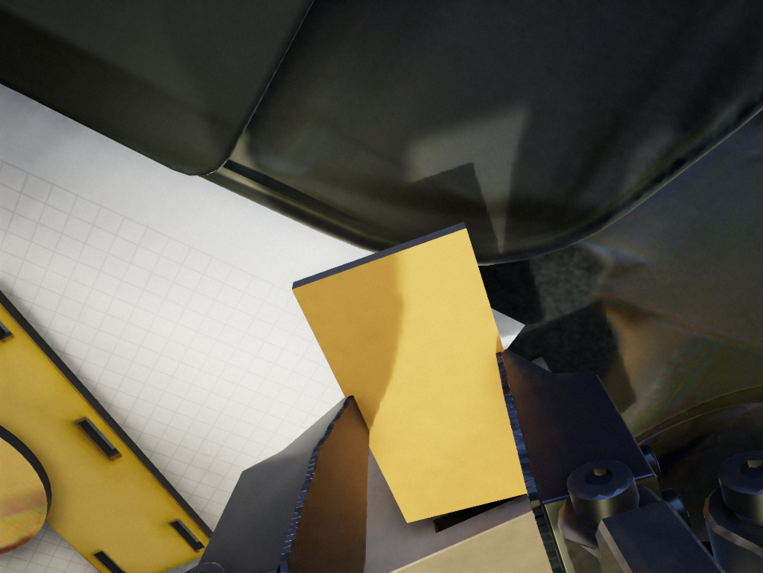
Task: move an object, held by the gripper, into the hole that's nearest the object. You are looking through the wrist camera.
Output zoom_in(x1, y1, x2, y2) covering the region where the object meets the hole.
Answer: zoom_in(250, 143, 680, 573)
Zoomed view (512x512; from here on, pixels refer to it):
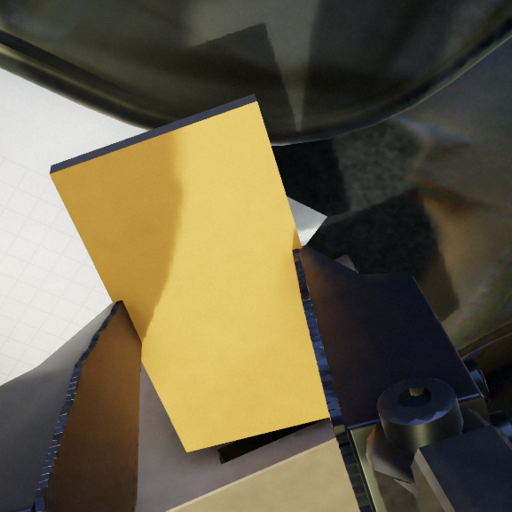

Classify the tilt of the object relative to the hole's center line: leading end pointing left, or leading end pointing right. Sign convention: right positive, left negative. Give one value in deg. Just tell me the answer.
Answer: -7

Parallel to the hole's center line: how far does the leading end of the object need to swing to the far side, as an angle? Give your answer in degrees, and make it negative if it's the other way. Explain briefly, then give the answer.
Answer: If it were straight, the object would be seen about 42° from end-on
It's seen about 46° from end-on
Its rear end leans 46 - 42 = 4° to the far side, so its leading end points to the near side
So: 4

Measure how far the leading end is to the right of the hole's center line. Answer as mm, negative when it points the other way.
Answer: -4.9

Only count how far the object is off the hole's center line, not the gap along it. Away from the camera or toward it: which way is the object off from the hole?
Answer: toward

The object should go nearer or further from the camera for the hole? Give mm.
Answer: Further, 1.3 mm.

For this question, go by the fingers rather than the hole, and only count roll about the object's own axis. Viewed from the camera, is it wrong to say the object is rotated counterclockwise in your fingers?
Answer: No

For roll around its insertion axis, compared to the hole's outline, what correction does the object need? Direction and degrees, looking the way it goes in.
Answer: Counterclockwise 4°

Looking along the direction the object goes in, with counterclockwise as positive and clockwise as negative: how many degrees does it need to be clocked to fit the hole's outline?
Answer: 4°
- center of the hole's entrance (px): (296, 422)
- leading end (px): (268, 428)
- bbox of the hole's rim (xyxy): [217, 381, 379, 464]
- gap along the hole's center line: 3.8 mm
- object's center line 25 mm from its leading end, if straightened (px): (213, 335)
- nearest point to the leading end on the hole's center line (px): (289, 410)
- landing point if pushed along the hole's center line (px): (276, 441)
